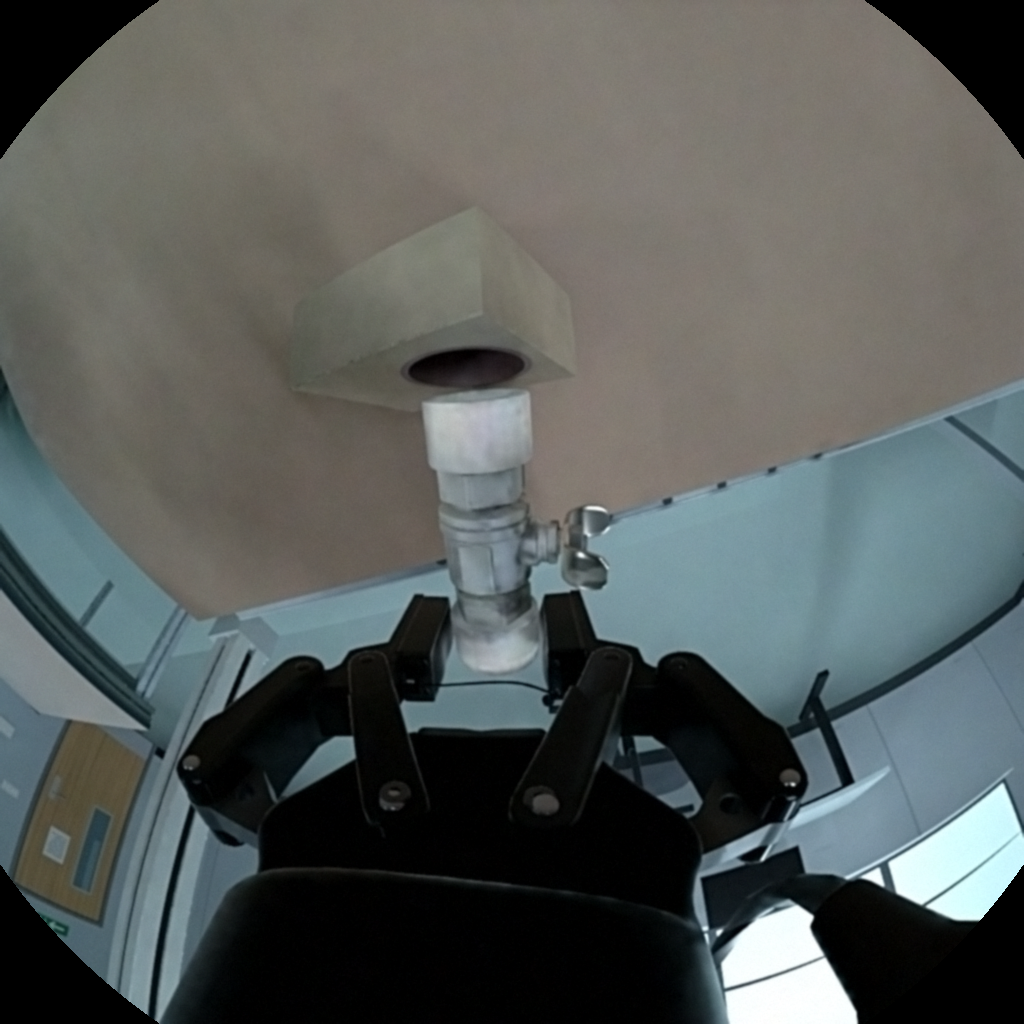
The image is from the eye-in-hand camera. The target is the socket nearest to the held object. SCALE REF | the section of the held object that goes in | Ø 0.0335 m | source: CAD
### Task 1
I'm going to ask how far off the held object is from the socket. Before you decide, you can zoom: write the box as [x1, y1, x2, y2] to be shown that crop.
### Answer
[170, 330, 710, 870]
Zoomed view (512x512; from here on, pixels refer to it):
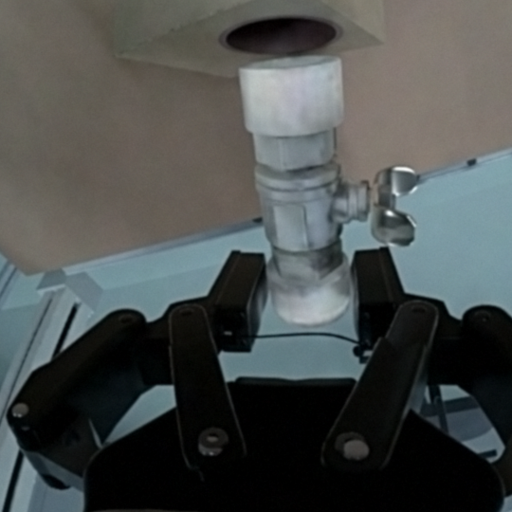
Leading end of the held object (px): (289, 61)
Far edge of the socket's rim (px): (282, 52)
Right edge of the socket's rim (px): (336, 34)
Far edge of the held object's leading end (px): (288, 56)
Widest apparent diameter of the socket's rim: 111 px
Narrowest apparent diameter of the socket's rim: 35 px
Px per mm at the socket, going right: 3.1
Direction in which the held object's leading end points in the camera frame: [-0.06, -0.92, -0.39]
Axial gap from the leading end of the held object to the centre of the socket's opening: 7.2 mm
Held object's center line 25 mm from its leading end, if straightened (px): (294, 136)
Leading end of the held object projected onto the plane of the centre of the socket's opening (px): (288, 40)
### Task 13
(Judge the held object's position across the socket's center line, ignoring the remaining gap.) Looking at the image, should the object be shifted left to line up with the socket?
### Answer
Yes
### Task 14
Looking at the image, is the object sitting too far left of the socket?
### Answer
No
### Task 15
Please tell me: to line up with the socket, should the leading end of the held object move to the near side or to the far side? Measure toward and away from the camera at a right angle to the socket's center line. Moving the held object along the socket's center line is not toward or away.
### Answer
Near side
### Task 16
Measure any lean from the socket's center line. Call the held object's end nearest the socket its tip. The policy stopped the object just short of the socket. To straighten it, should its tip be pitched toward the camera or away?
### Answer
Its tip should be pitched away from the camera.
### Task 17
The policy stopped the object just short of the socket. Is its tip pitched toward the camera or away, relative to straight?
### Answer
Its tip is pitched toward the camera.
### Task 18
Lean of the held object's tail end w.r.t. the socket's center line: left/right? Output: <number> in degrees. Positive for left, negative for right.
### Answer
-1
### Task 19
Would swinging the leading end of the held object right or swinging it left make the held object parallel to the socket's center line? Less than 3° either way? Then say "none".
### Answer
none
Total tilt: 22°
